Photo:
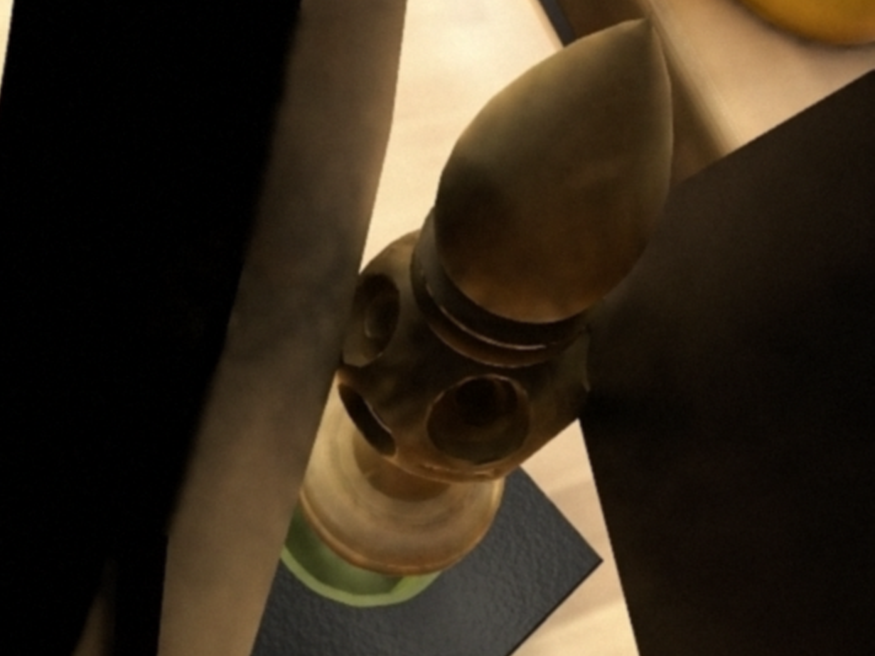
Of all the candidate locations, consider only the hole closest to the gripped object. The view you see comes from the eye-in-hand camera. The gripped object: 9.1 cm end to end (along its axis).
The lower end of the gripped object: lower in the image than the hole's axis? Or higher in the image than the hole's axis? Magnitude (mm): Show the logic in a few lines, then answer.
Leading end at [394, 471], hole at [363, 498]
Gap along the axis ≈ 26.8 mm
Pushed straight in, it lands at [361, 507]
Its miss has a component of 8.7 px down in the image
Scale that way ≈ 5.77 px/mm
Offset = 8.7 / 5.77 = 1.5 mm
So: Lower, 1.5 mm

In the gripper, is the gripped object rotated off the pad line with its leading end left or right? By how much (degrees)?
0°

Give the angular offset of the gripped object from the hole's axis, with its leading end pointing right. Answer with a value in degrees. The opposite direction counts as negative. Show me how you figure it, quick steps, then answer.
Leading end at [394, 471]
50 mm back along its center line: [470, 335]
If it were straight, that would be at [508, 347]
The difference has a component of 37.2 px left
At about 10.27 px/mm, that's 37.2 / 10.27 = 3.6 mm
Its top leans asin(3.6 / 50) = 4° that way, so its leading end points right
So: 4

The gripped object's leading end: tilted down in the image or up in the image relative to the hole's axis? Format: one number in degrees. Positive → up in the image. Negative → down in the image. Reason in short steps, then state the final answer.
Leading end at [394, 471]
50 mm back along its center line: [470, 335]
If it were straight, that would be at [508, 347]
The difference has a component of 11.2 px up in the image
At about 9.93 px/mm, that's 11.2 / 9.93 = 1.1 mm
Its top leans asin(1.1 / 50) = 1° that way, so its leading end points down in the image
So: -1

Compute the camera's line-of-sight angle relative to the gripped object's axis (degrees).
17°

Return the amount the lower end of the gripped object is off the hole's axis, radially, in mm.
1.6 mm
